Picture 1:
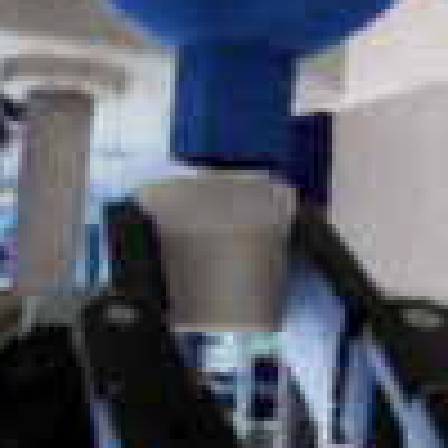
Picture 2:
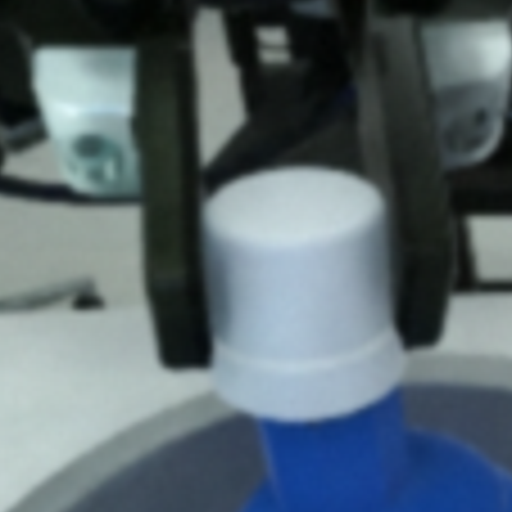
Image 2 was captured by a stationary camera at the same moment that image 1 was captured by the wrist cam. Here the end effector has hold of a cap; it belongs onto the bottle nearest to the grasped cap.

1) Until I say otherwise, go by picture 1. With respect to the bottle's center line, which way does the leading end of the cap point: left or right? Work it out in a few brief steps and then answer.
Leading end at x=213, y=187
20 mm back along its center line: x=214, y=311
If it were straight, that would be at x=205, y=311
The difference has a component of 9.5 px right
At about 6.38 px/mm, that's 9.5 / 6.38 = 1.5 mm
Its rear end leans asin(1.5 / 20) = 4° that way, so its leading end points left
Answer: left
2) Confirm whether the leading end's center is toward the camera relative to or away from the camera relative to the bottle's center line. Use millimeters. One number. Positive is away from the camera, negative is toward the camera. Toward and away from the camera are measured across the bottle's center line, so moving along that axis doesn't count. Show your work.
Picture 1: leading end at x=213, y=187, bottle at x=228, y=163
Picture 2: leading end at x=307, y=365, bottle at x=322, y=378
Let g be the gap along the axis, d the offset away from picture 1's camera, and s the offset to the right in picture 1
s ≈ -2.0 mm
In picture 1 it looks 4.1 mm out along the axis: 0.99 g + 0.15 d = 4.1
In picture 2 it looks 1.9 mm out along the axis: 0.83 g - 0.55 d + 0.1 s = 1.9
Solving: g = 3.8 mm, d = 2.0 mm
Answer: 2.0
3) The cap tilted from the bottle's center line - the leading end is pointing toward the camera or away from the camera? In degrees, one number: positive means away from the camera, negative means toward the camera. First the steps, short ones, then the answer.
If it were straight, the cap would be seen about 83° from end-on
It's seen about 83° from end-on
Its rear end leans 83 - 83 = 0°
Answer: 0
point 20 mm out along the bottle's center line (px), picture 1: x=219, y=288
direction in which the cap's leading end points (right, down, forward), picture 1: [0.03, -0.98, 0.19]
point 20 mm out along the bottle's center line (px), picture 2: x=299, y=244
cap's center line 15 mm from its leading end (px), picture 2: x=298, y=262
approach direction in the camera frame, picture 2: [0.11, 0.77, 0.62]
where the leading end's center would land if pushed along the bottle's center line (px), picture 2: x=311, y=389
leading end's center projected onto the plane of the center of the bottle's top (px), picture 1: x=215, y=164
